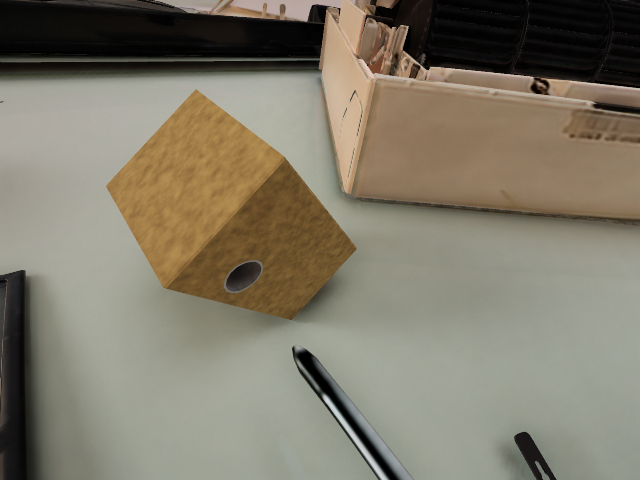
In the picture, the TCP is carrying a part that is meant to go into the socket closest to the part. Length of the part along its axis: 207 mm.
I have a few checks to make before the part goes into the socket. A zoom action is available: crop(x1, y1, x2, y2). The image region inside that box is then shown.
crop(160, 220, 360, 420)
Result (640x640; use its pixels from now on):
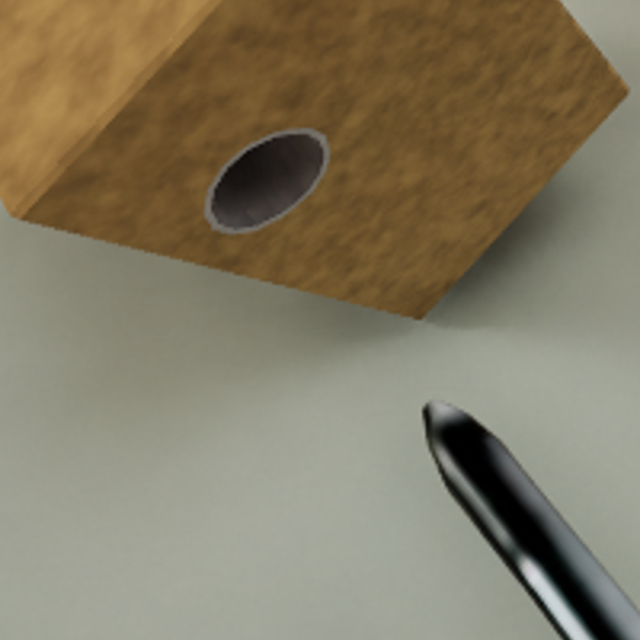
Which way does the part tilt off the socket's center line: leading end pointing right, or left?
right
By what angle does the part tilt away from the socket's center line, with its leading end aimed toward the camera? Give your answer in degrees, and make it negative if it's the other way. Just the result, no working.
-12
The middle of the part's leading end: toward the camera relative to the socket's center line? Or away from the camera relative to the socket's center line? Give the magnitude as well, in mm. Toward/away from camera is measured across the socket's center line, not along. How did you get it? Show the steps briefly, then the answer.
Leading end at (430, 406), socket at (269, 180)
Gap along the axis ≈ 23.4 mm
Pushed straight in, it lands at (272, 204)
Its miss has a component of 20.1 px away from the camera
Scale that way ≈ 6.45 px/mm
Offset = 20.1 / 6.45 = 3.1 mm
=> 3.1 mm away
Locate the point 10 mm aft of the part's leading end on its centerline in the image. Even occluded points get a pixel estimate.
(504, 508)
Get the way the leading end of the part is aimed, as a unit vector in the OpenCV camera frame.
[-0.57, -0.47, 0.67]
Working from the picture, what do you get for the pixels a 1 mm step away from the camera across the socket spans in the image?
6.6
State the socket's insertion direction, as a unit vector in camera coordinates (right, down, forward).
[-0.64, -0.58, 0.50]
